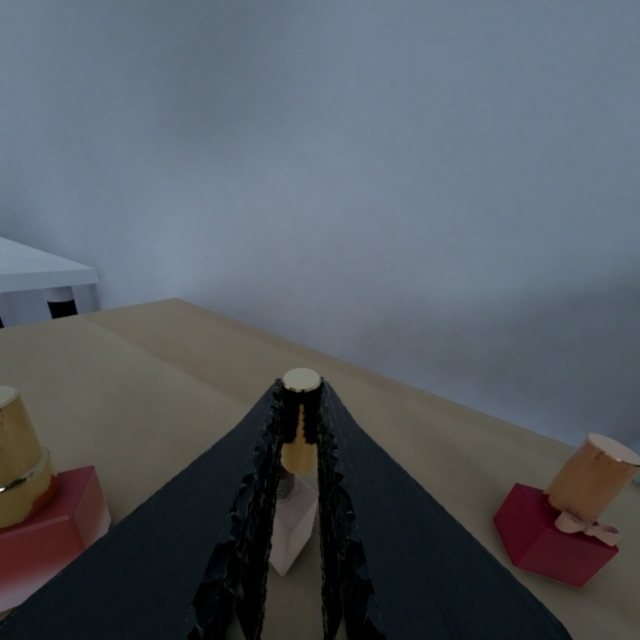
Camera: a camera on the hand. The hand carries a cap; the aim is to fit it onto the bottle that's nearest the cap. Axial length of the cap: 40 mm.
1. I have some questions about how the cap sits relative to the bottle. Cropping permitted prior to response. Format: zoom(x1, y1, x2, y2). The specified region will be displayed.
zoom(240, 360, 370, 490)
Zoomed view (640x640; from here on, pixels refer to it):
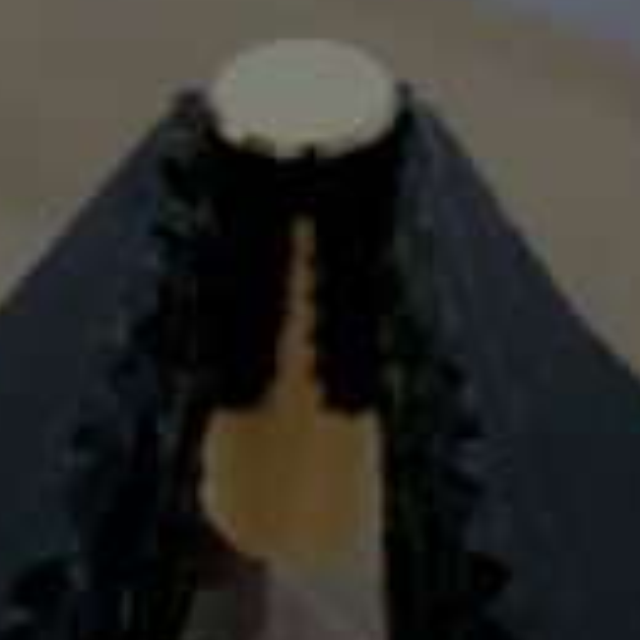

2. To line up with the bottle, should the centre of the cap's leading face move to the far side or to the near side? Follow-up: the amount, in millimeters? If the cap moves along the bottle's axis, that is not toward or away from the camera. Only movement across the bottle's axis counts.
0.5 mm to the near side

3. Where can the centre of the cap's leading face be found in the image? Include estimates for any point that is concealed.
(295, 472)

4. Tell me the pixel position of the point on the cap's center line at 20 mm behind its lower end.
(298, 292)

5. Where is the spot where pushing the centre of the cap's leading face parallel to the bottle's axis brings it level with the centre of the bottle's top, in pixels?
(284, 554)

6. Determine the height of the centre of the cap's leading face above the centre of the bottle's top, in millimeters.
10.2

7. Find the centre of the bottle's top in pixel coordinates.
(213, 552)

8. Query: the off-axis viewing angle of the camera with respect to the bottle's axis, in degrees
35

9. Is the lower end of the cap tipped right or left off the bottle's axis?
Right

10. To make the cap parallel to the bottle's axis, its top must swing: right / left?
Right

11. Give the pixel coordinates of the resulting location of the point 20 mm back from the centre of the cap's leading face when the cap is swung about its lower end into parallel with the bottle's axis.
(321, 293)

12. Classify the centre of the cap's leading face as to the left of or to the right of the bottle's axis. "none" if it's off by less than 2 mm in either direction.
Right

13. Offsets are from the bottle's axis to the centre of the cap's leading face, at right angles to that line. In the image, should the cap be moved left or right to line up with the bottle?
Left

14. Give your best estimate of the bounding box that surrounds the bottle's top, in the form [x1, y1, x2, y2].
[154, 498, 271, 612]
